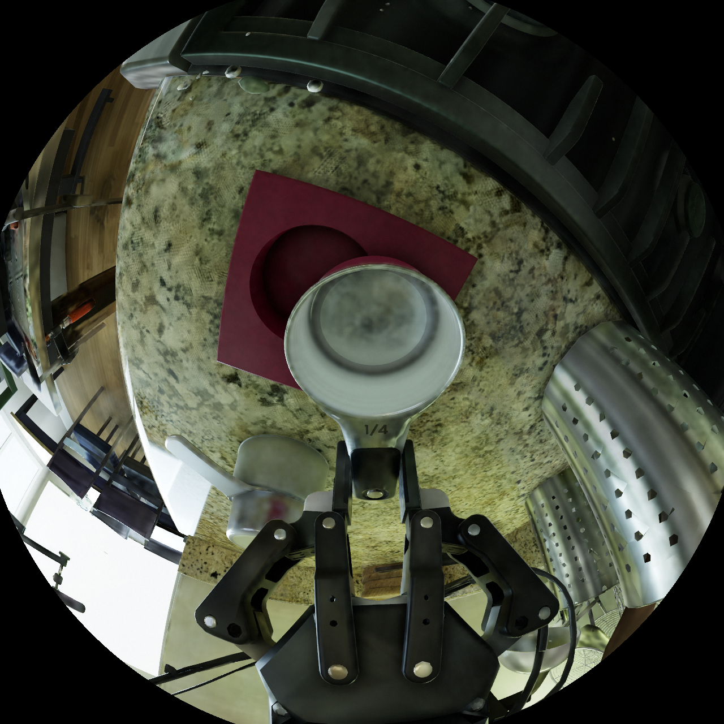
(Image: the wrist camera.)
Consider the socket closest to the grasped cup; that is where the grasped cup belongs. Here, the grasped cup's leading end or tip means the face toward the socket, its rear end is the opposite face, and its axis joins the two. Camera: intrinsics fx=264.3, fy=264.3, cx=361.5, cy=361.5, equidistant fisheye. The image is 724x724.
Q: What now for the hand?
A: Move the grasped cup 27.6 mm to the left and 3.8 mm nearer to the camera. Then slide it straight in.
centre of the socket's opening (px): [311, 291]
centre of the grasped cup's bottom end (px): [373, 320]
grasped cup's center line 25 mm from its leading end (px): [375, 355]
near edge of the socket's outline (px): [321, 225]
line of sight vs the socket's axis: 21.1°
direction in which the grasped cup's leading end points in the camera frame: [0.01, -0.58, 0.82]
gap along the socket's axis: 11.6 mm
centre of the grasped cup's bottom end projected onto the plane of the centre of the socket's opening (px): [372, 309]
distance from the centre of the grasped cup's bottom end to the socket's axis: 27.9 mm
